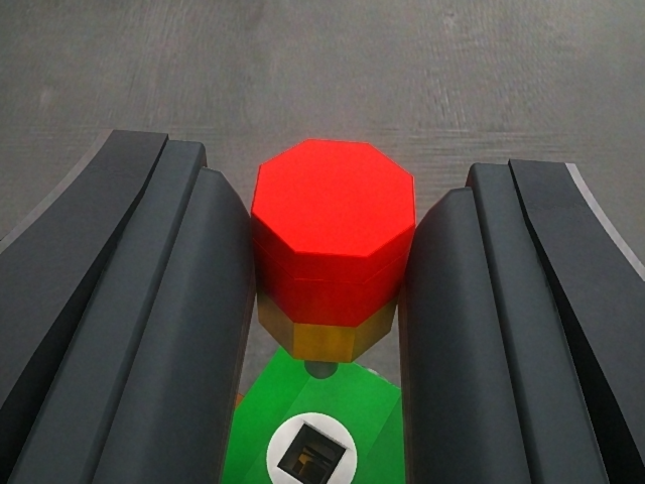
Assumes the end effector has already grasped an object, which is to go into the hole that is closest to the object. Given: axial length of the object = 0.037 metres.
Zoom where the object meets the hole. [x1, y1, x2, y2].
[170, 134, 520, 484]
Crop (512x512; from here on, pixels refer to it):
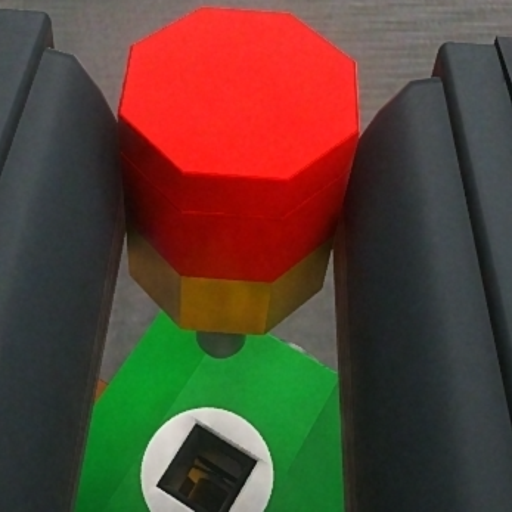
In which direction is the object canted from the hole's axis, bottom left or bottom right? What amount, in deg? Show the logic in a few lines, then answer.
Bottom at (220, 344)
30 mm back along its center line: (235, 151)
If it were straight, that would be at (228, 179)
The difference has a component of 5.8 px right
At about 13.69 px/mm, that's 5.8 / 13.69 = 0.4 mm
Its tail end leans asin(0.4 / 30) = 1° that way, so its bottom points left
So: 1 degree left
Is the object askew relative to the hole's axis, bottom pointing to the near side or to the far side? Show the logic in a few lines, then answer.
Bottom at (220, 344)
30 mm back along its center line: (235, 151)
If it were straight, that would be at (228, 179)
The difference has a component of 29.3 px to the far side
At about 11.31 px/mm, that's 29.3 / 11.31 = 2.6 mm
Its tail end leans asin(2.6 / 30) = 5° that way, so its bottom points to the near side
So: Near side
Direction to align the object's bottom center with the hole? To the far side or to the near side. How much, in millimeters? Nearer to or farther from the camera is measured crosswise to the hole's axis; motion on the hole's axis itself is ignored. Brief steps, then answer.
Bottom at (220, 344), hole at (207, 472)
Gap along the axis ≈ 5.8 mm
Pushed straight in, it lands at (219, 365)
Its miss has a component of 107.1 px to the far side
Scale that way ≈ 9.71 px/mm
Offset = 107.1 / 9.71 = 11.0 mm
So: 11.0 mm to the near side
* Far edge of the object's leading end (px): (221, 323)
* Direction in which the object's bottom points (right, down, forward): [-0.04, 0.64, 0.77]
